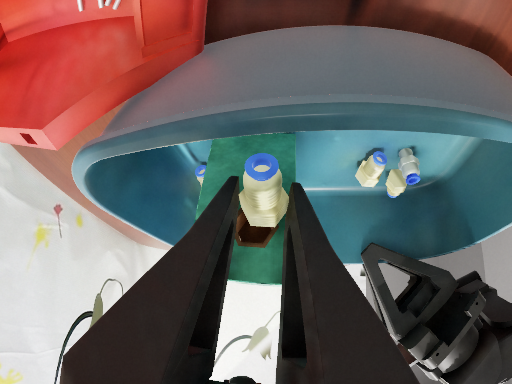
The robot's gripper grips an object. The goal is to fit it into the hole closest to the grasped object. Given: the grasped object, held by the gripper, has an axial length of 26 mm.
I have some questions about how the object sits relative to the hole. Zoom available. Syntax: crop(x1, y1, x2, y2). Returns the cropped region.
crop(200, 130, 340, 270)
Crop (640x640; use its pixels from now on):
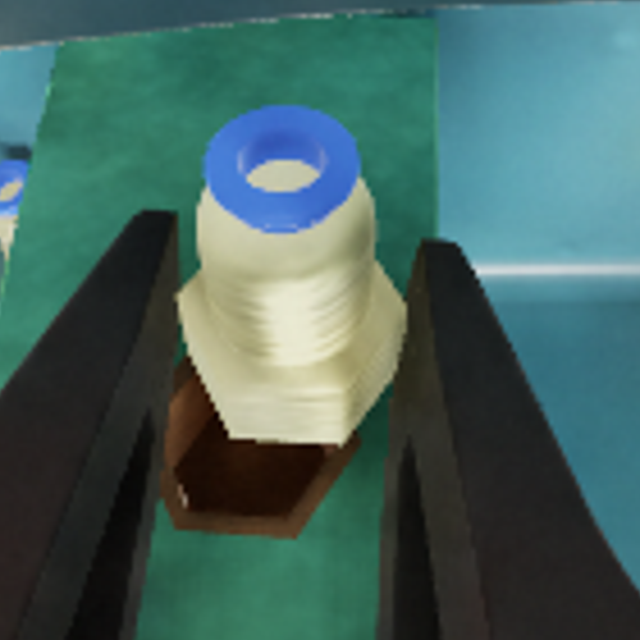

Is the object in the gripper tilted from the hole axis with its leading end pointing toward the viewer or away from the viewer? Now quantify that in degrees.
toward, 9.9°

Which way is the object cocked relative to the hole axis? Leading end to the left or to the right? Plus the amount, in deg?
left, 1.8°

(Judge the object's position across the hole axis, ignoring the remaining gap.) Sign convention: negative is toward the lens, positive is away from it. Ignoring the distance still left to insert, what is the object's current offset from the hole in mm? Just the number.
-1.0

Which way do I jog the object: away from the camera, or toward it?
away
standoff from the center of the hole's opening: 20.2 mm
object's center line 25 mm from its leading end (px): (281, 164)
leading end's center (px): (294, 361)
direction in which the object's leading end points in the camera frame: [0.07, 0.60, 0.80]

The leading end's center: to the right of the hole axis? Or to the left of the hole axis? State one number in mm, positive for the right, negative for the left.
5.9
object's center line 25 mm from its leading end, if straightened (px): (280, 217)
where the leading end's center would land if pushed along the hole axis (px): (301, 434)
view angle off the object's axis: 32.5°
